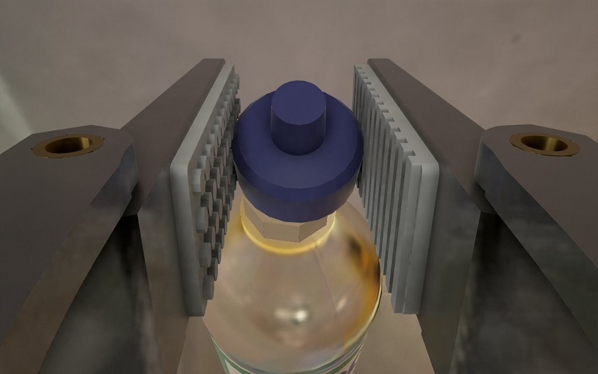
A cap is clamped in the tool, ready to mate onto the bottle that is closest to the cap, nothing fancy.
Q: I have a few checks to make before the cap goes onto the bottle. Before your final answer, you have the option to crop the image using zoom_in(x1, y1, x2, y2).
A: zoom_in(160, 40, 400, 280)
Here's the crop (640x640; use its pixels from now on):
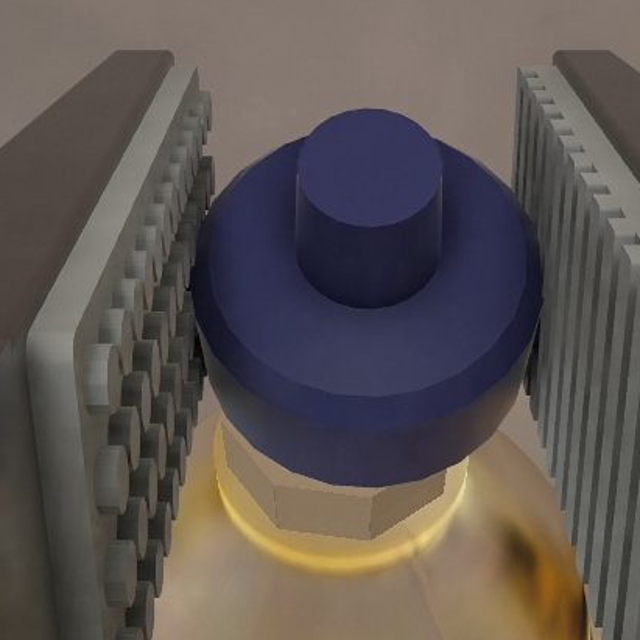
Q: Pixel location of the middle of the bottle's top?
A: [342, 395]
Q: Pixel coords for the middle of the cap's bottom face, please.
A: [366, 337]
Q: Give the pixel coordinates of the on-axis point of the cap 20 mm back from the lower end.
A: [369, 185]
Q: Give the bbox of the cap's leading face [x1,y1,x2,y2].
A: [203, 203, 527, 488]
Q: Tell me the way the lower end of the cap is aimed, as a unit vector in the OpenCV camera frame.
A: [-0.01, 0.45, 0.90]
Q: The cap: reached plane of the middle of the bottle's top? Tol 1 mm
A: No
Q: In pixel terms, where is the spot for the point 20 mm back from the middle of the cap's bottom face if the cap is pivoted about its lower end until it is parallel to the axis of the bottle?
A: [369, 144]
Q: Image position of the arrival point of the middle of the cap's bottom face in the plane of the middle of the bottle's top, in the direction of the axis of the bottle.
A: [365, 394]
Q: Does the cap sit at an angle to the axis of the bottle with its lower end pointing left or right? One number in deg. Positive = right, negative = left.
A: 0.0
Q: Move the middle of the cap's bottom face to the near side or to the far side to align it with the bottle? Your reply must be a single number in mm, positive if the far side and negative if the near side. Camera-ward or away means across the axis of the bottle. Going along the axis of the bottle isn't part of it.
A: -0.2
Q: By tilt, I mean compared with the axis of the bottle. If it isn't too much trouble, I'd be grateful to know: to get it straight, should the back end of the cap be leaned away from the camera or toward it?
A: Away
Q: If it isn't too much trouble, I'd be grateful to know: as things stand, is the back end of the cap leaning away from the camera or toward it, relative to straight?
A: Toward
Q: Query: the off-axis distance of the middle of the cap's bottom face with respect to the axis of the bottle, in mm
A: 1.9 mm
